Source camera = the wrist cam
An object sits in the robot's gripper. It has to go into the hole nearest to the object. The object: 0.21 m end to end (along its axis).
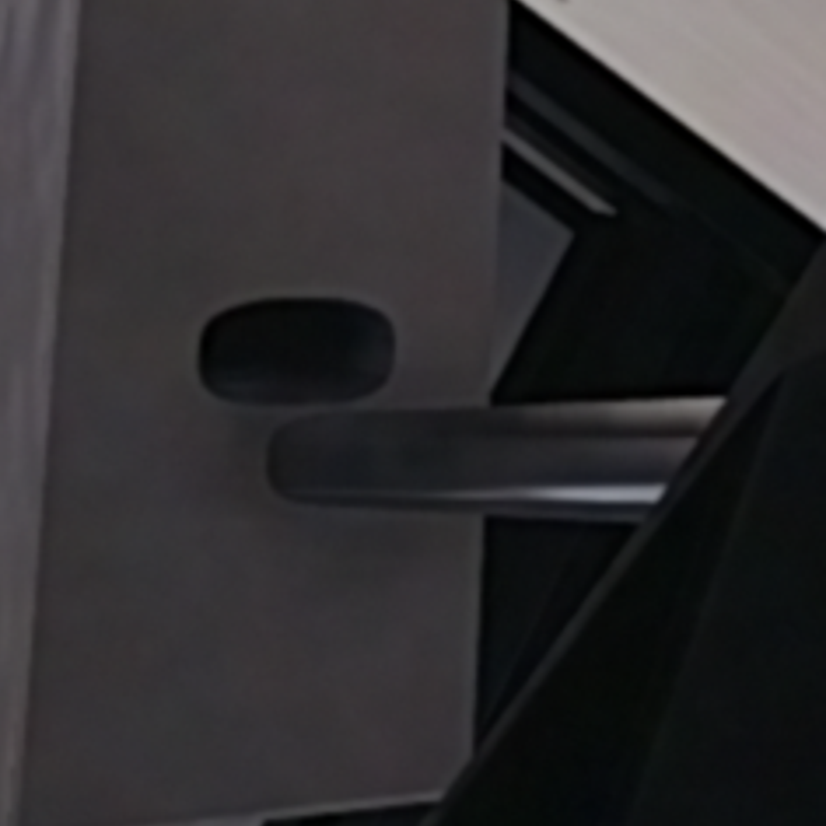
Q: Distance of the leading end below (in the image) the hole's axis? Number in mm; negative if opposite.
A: 5.2
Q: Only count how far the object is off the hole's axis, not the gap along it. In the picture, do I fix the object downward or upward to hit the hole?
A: Fix it upward in the picture.
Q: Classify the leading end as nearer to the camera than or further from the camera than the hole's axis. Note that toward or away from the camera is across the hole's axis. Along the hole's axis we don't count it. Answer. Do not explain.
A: Further
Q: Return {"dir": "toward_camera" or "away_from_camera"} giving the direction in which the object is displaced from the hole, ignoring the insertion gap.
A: {"dir": "away_from_camera"}
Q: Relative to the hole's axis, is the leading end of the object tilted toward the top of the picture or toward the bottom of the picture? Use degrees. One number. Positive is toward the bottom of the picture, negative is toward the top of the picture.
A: 5
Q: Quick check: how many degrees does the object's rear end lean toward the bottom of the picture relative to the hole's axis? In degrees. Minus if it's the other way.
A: -5
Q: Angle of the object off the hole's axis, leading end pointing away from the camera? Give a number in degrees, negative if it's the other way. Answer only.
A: 8
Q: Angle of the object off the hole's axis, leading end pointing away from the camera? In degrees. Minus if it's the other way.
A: 8
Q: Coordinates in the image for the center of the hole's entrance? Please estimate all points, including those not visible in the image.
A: (298, 351)
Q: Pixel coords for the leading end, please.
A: (338, 458)
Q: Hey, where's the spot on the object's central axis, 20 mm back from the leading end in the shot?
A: (469, 457)
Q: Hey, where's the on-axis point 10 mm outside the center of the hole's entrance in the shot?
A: (378, 365)
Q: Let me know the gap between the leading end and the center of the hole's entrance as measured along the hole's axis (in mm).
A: 4.0
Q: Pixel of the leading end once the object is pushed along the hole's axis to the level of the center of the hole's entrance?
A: (306, 451)
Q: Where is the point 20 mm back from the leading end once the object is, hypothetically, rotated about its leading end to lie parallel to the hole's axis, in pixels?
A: (514, 500)
